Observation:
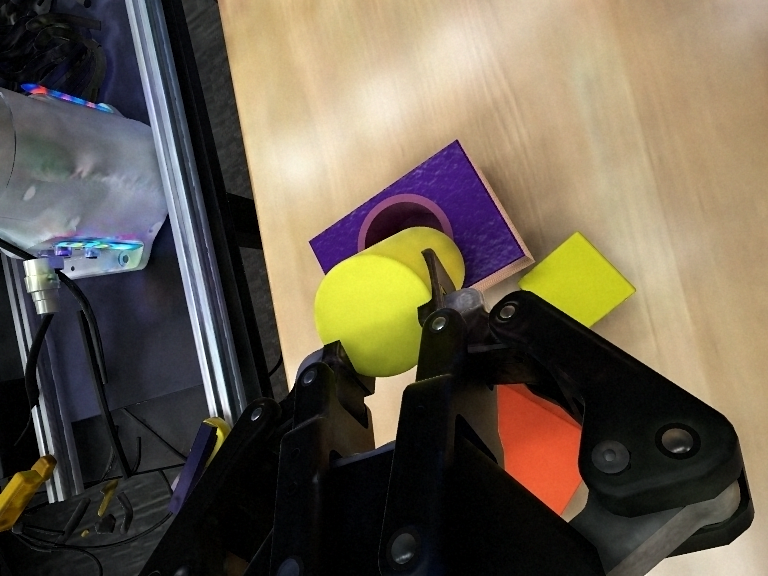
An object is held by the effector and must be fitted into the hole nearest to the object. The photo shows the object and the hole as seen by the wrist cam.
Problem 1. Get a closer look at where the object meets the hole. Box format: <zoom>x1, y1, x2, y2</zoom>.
<zoom>270, 120, 560, 410</zoom>
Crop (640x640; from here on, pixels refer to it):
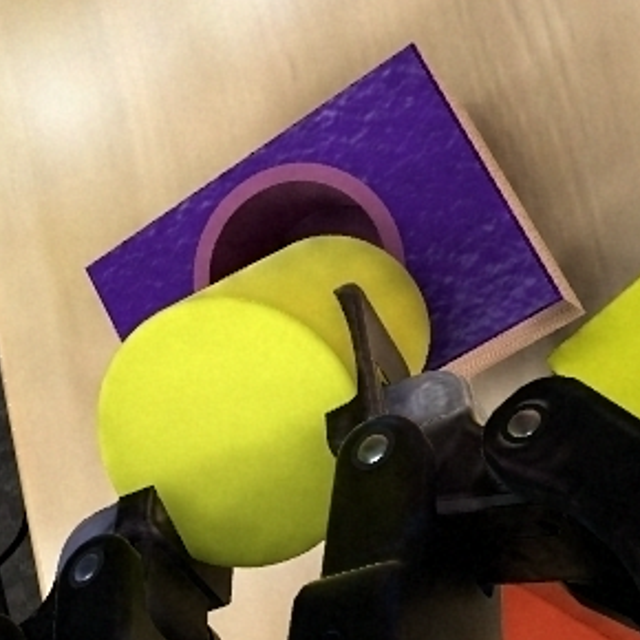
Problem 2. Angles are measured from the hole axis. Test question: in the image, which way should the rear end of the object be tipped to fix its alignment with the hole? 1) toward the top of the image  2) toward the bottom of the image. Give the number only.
1
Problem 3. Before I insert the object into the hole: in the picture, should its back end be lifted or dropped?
Lifted
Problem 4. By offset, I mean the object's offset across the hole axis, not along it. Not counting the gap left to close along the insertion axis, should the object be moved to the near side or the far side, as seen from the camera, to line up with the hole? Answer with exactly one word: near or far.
far
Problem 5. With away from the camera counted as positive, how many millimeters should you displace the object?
13 mm
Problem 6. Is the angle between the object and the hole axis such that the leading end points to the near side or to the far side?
far side
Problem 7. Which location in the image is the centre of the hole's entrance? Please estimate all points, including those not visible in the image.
(294, 275)
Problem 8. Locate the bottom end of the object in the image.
(334, 330)
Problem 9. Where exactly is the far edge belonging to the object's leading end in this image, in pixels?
(242, 314)
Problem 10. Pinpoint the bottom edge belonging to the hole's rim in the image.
(276, 367)
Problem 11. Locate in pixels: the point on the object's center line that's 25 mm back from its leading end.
(307, 357)
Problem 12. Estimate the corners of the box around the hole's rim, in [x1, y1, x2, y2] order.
[209, 181, 387, 369]
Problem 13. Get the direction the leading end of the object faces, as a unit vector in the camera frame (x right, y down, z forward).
[0.27, -0.23, 0.93]
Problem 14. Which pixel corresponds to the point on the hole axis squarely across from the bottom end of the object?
(285, 272)
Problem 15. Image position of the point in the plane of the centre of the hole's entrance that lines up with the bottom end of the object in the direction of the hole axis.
(342, 331)
